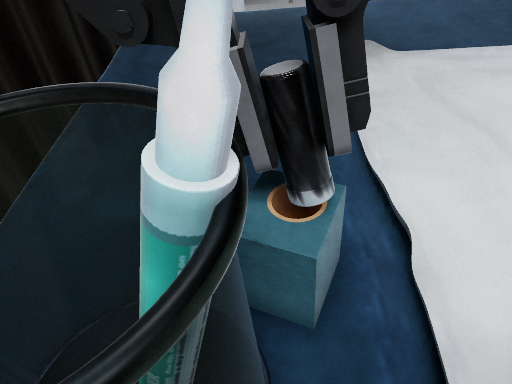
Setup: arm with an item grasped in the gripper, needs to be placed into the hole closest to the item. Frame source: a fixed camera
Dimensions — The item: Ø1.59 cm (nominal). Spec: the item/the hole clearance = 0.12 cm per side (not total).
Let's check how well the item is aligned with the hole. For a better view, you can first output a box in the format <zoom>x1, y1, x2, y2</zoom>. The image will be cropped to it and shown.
<zoom>180, 30, 450, 300</zoom>
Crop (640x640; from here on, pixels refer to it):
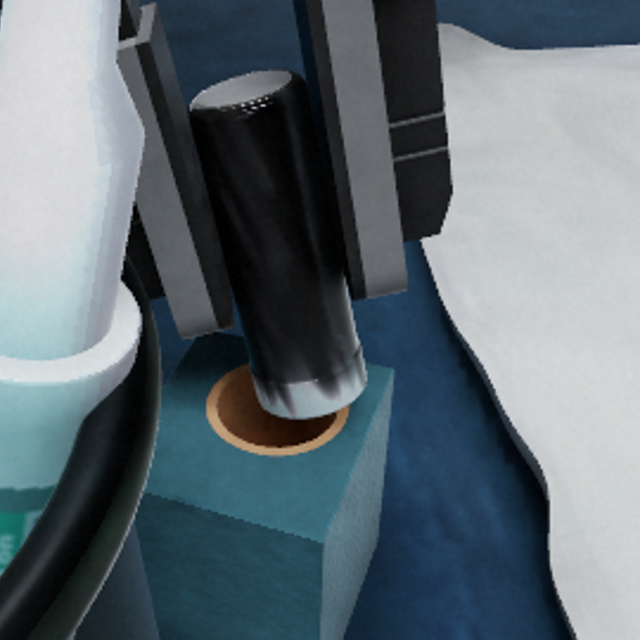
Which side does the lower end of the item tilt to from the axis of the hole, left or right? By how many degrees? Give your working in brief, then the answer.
Lower end at (311, 387)
30 mm back along its center line: (268, 197)
If it were straight, that would be at (315, 207)
The difference has a component of 47.0 px left
At about 7.93 px/mm, that's 47.0 / 7.93 = 5.9 mm
Its upper end leans asin(5.9 / 30) = 11° that way, so its lower end points right
Final answer: Right, 11°
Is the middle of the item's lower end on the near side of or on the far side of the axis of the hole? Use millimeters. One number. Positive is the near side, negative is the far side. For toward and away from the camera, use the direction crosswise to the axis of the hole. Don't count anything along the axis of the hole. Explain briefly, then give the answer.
Lower end at (311, 387), hole at (277, 404)
Gap along the axis ≈ 4.7 mm
Pushed straight in, it lands at (311, 411)
Its miss has a component of 6.1 px to the near side
Scale that way ≈ 4.54 px/mm
Offset = 6.1 / 4.54 = 1.3 mm
Final answer: 1.3
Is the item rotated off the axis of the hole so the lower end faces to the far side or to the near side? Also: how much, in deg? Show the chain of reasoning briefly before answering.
If it were straight, the item would be seen about 48° from end-on
It's seen about 57° from end-on
Its upper end leans 57 - 48 = 9° to the far side, so its lower end points to the near side
Final answer: Near side, 9°
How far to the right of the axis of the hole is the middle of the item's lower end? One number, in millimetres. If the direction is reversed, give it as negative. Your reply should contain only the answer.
5.1
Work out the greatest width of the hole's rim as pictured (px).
121 px
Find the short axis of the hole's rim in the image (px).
82 px
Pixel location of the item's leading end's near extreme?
(310, 419)
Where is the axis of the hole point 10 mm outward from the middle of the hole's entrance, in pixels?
(276, 353)
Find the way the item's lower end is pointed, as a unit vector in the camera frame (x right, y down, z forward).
[0.26, 0.82, 0.51]
